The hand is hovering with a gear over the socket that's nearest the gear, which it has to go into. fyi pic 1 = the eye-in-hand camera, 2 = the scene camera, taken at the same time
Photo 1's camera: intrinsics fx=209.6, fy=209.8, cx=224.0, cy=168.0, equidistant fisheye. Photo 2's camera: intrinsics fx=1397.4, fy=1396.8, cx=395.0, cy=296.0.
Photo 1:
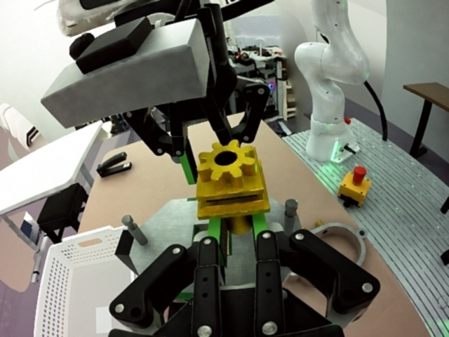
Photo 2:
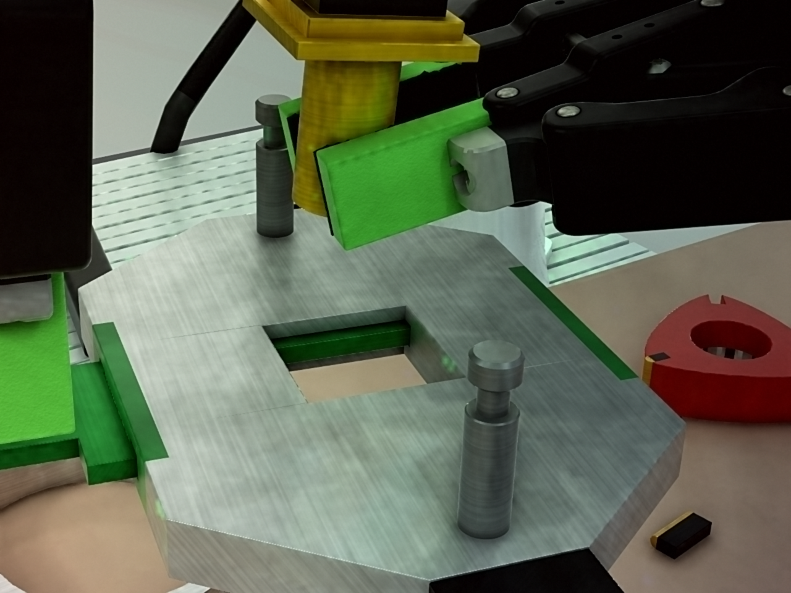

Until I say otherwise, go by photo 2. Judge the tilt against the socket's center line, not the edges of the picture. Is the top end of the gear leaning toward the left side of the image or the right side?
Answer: Right side

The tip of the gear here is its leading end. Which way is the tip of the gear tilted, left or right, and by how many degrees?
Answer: Left, 5 degrees

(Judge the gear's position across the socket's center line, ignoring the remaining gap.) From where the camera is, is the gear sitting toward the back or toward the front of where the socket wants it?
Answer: back

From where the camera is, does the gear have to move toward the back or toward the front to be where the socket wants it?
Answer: front

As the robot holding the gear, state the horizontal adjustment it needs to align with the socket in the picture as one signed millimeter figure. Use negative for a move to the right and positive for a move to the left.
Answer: -6 mm
